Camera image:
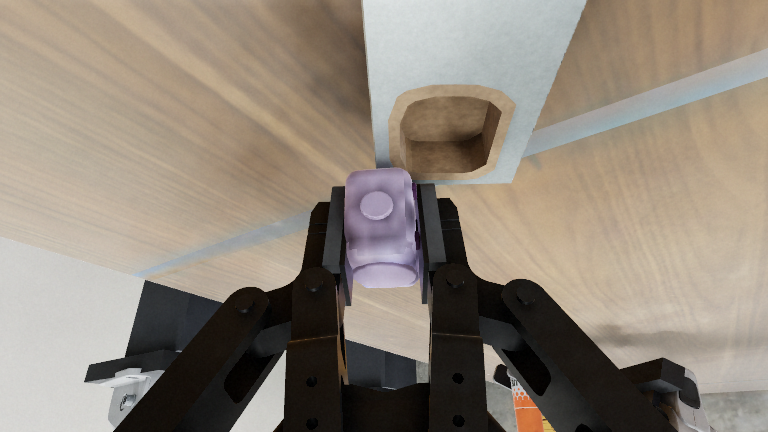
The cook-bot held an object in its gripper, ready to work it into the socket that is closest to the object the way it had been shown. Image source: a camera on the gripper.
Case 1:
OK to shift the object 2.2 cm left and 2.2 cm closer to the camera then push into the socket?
Not yet. That move goes the wrong way. Shift the object 2.2 cm right and 2.2 cm closer to the camera. Then slide it straight in.
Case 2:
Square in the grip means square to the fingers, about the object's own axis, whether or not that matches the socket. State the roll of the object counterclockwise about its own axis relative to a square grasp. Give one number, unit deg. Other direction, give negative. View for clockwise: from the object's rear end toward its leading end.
6
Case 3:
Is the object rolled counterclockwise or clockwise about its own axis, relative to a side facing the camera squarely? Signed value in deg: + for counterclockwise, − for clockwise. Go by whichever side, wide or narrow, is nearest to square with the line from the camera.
7
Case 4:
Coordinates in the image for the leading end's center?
(382, 189)
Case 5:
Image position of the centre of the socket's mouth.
(446, 139)
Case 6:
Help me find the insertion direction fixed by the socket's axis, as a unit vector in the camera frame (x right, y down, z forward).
[-0.01, -0.88, 0.47]
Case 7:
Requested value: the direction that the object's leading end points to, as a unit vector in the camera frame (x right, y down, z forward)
[-0.01, -0.87, 0.50]
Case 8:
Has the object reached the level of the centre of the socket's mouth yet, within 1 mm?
No
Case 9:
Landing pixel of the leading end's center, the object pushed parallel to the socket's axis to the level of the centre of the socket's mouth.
(382, 180)
